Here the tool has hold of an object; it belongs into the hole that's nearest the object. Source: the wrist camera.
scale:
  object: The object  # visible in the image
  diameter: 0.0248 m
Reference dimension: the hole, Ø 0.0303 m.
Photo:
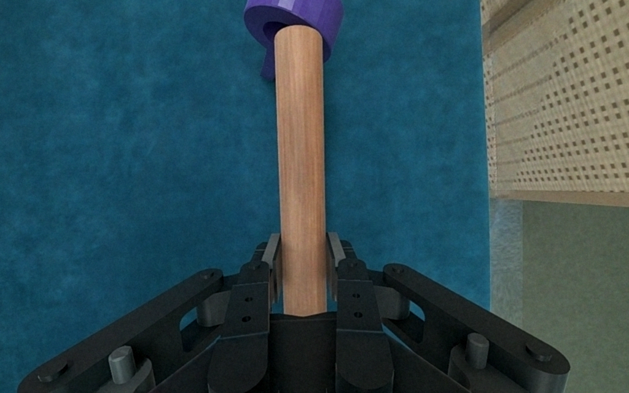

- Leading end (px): (298, 35)
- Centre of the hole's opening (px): (287, 40)
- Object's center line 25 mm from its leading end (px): (299, 85)
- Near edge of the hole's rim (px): (291, 26)
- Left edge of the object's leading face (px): (275, 33)
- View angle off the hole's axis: 64°
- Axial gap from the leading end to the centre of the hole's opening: 4.8 mm
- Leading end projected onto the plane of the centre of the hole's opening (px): (301, 27)
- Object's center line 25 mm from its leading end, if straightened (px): (283, 82)
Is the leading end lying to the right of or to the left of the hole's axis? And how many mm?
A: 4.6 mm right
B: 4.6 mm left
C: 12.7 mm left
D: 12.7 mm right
A
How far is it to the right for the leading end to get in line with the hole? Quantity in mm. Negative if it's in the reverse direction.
-4.6
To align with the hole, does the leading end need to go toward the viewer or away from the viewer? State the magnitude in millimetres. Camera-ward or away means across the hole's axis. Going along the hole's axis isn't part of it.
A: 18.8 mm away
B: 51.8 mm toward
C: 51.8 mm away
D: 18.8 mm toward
A
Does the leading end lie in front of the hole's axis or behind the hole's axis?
In front
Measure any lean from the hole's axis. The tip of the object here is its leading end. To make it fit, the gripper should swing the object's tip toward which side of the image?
Right
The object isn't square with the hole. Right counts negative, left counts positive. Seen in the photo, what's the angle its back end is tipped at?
-20°
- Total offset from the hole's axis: 19.4 mm
